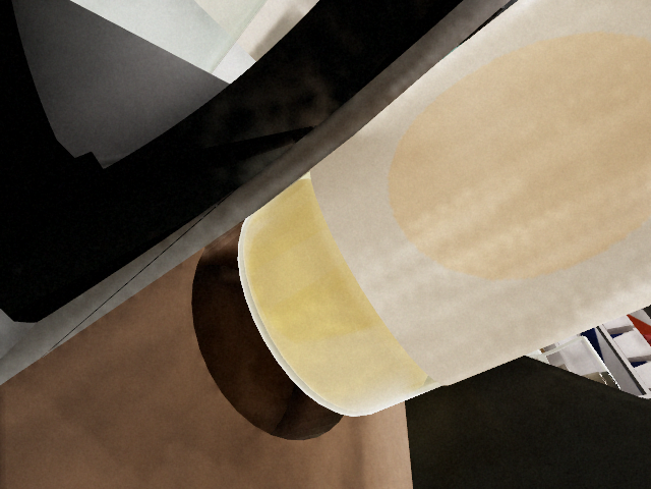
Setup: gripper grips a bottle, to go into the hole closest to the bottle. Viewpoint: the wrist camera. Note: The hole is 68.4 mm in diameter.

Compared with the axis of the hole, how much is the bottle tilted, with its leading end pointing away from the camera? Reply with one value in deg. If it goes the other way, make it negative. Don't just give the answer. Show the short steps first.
If it were straight, the bottle would be seen about 54° from end-on
It's seen about 64° from end-on
Its tail end leans 64 - 54 = 10° away from the camera, so its leading end points towards the camera
Final answer: -10
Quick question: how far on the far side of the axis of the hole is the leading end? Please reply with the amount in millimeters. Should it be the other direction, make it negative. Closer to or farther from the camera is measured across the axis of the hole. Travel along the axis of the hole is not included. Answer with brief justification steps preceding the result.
Leading end at (312, 303), hole at (293, 313)
Gap along the axis ≈ 8.8 mm
Pushed straight in, it lands at (292, 313)
Its miss has a component of 1.0 px towards the camera
Scale that way ≈ 2.04 px/mm
Offset = 1.0 / 2.04 = 0.5 mm
Final answer: -0.5
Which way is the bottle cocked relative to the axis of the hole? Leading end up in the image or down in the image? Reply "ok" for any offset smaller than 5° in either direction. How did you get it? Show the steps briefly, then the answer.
Leading end at (312, 303)
50 mm back along its center line: (466, 212)
If it were straight, that would be at (472, 220)
The difference has a component of 9.7 px up in the image
At about 4.22 px/mm, that's 9.7 / 4.22 = 2.3 mm
Its tail end leans asin(2.3 / 50) = 3° that way, so its leading end points down in the image
Final answer: ok
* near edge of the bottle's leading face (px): (252, 332)
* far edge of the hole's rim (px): (340, 289)
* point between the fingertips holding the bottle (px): (382, 245)
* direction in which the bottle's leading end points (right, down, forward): [-0.80, 0.52, 0.31]
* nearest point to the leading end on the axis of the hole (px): (313, 303)
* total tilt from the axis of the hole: 10°
